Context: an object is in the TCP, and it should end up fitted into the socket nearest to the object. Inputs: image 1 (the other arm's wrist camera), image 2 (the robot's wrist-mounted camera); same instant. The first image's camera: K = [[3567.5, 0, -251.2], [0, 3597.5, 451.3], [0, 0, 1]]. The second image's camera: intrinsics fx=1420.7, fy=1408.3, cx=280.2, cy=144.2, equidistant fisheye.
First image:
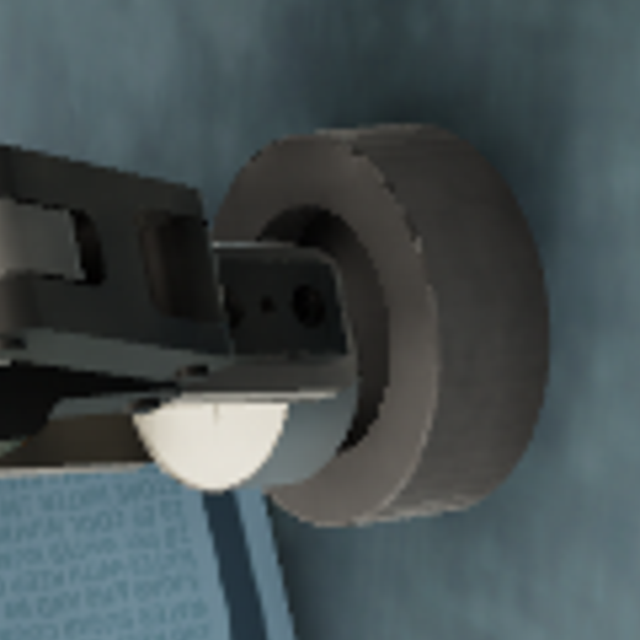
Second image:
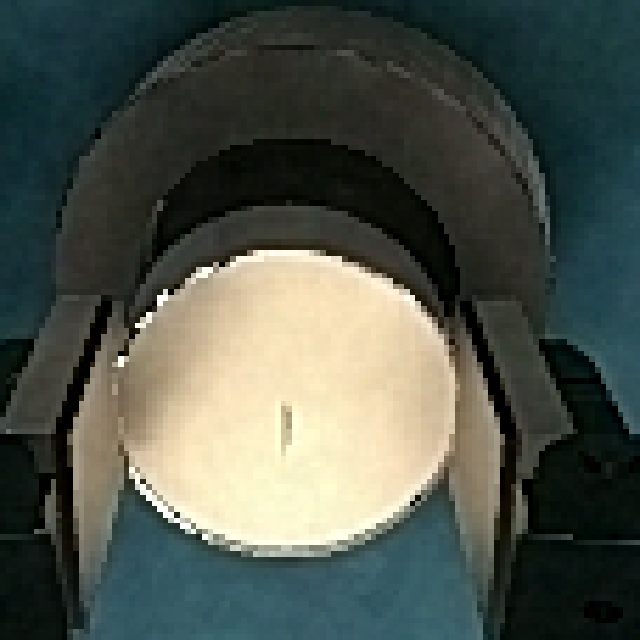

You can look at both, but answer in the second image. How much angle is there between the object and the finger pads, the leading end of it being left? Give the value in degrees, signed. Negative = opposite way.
0
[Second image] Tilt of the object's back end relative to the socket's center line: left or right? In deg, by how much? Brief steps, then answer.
Leading end at (286, 353)
10 mm back along its center line: (287, 391)
If it were straight, that would be at (274, 391)
The difference has a component of 12.3 px right
At about 9.01 px/mm, that's 12.3 / 9.01 = 1.4 mm
Its back end leans asin(1.4 / 10) = 8° that way, so its leading end points left
Answer: right, 8 degrees
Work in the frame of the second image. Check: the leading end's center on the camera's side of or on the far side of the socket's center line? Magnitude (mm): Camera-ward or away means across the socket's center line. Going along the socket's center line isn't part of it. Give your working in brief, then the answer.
The second image: leading end at (286, 353), socket at (296, 292)
The first image: leading end at (275, 362), socket at (312, 331)
Let g be the gap along the axis, d the offset away from the second image's camera, and s the offset to the right in the second image
s ≈ 1.2 mm
In the second image it looks 7.2 mm out along the axis: 0.42 g + 0.91 d - 0.01 s = 7.2
In the first image it looks 6.3 mm out along the axis: 0.81 g + 0.06 d - 0.59 s = 6.3
Solving: g = 8.4 mm, d = 4.1 mm
Answer: far side, 4.1 mm
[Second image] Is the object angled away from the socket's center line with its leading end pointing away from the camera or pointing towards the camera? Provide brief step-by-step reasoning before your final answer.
Leading end at (286, 353)
10 mm back along its center line: (287, 391)
If it were straight, that would be at (274, 391)
The difference has a component of 3.5 px towards the camera
At about 7.8 px/mm, that's 3.5 / 7.8 = 0.4 mm
Its back end leans asin(0.4 / 10) = 2° that way, so its leading end points away from the camera
Answer: away
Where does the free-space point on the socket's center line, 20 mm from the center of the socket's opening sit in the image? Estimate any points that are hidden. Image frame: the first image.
(208, 343)
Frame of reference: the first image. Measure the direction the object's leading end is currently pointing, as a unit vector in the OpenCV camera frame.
[0.81, -0.07, 0.58]
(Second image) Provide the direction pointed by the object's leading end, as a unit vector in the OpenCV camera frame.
[0.00, -0.30, 0.95]
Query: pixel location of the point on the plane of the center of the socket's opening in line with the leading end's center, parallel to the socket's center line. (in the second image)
(296, 323)
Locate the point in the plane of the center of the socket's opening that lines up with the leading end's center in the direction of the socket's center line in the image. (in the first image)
(318, 357)
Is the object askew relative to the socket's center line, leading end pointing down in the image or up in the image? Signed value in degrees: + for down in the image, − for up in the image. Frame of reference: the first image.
+2
